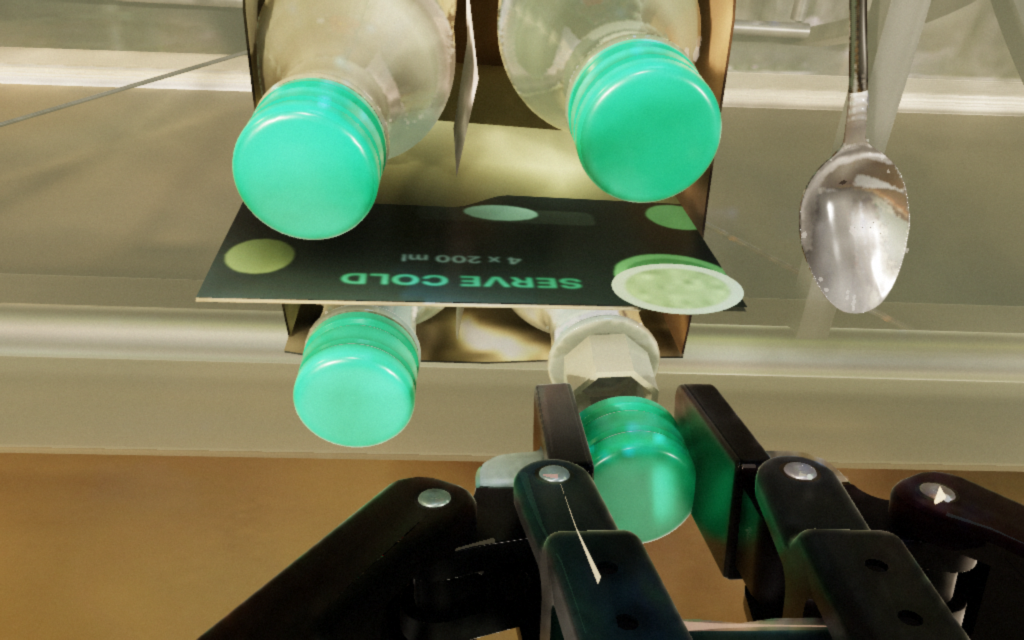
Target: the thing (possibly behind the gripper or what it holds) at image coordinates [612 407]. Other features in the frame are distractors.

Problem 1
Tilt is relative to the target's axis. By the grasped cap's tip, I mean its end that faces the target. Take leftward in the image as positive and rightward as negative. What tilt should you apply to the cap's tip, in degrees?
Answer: -2°

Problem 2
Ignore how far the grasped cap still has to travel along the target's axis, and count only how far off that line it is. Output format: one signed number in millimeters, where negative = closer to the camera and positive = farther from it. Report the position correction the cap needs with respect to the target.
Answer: -3.5

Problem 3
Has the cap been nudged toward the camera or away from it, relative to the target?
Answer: Away from it

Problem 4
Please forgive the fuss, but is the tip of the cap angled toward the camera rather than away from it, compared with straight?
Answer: No

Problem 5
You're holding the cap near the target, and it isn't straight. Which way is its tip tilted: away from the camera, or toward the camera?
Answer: away
